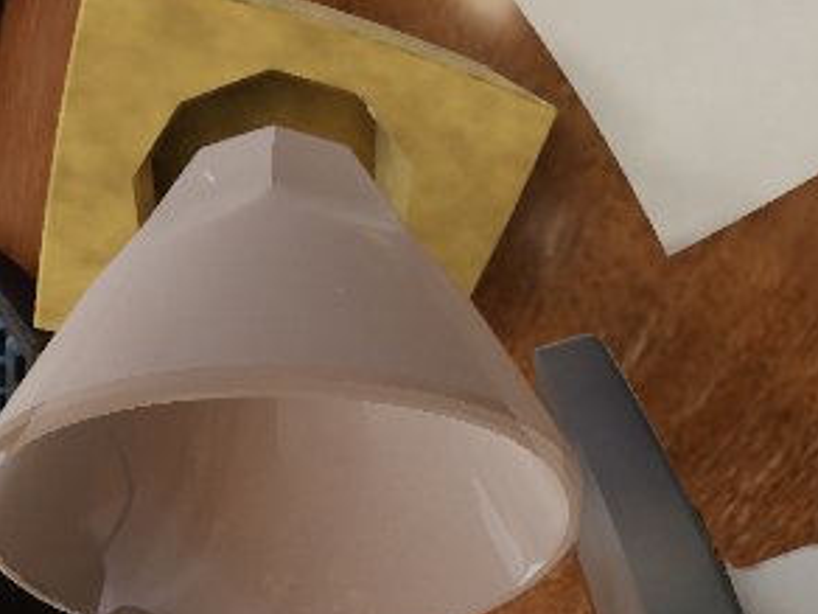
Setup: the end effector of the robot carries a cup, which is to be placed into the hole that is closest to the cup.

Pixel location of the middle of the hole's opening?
(274, 211)
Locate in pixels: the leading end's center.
(275, 225)
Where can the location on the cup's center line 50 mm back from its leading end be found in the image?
(274, 514)
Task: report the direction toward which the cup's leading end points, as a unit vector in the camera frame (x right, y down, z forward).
[0.01, -0.65, 0.76]
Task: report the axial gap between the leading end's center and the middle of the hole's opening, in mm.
5.6 mm
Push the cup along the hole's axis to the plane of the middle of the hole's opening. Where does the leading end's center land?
(273, 210)
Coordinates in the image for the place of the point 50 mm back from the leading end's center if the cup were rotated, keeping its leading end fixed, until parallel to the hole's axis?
(321, 470)
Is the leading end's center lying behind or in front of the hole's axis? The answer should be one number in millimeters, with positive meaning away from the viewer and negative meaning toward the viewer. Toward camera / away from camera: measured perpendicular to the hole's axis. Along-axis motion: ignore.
-0.2
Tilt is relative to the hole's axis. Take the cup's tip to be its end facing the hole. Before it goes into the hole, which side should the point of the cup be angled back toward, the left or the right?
It should be angled back toward the left.
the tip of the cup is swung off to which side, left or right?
right
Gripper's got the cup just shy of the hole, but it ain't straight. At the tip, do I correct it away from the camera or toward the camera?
Away
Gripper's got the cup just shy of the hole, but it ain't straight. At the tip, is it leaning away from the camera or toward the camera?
Toward
